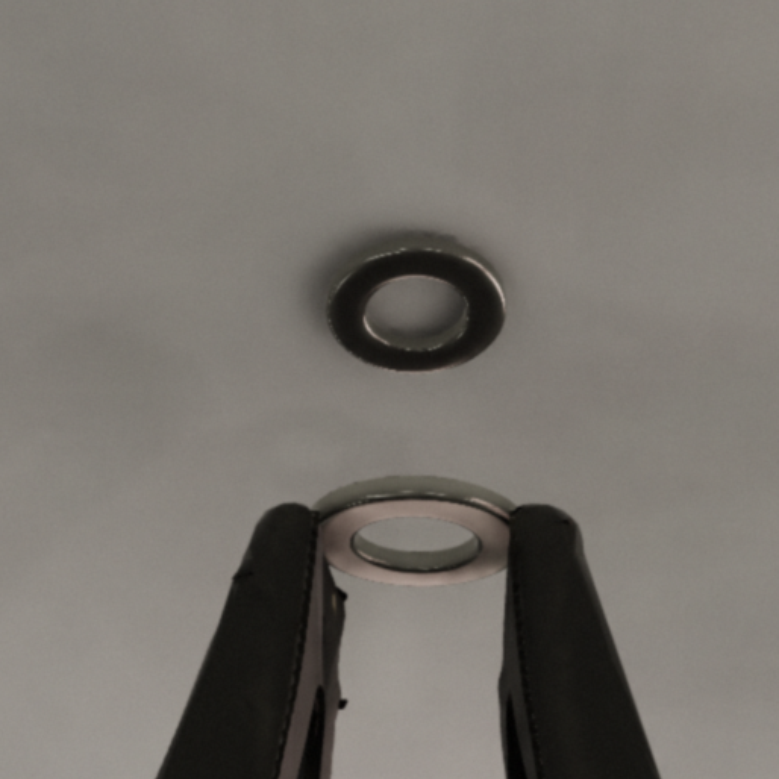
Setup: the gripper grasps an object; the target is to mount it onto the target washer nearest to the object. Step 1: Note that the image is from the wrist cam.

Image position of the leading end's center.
(416, 525)

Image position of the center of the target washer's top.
(415, 316)

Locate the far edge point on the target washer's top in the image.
(416, 376)

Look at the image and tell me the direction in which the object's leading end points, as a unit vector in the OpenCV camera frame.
[0.05, -0.84, 0.54]

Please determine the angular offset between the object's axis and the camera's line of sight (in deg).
65°

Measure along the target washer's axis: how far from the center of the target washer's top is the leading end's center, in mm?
28.8 mm

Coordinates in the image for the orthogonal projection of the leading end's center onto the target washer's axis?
(419, 542)

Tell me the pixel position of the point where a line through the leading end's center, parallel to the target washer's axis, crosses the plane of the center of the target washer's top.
(413, 298)

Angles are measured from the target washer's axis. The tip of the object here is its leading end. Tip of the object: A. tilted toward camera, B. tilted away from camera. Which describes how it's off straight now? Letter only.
A

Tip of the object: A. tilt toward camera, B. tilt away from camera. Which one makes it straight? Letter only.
B

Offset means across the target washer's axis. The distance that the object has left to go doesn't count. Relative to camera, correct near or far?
Far

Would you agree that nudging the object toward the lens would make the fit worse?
Yes

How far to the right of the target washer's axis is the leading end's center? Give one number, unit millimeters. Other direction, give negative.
-0.3

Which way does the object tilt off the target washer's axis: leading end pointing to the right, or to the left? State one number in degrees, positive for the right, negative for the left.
+2

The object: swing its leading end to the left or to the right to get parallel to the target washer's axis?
left
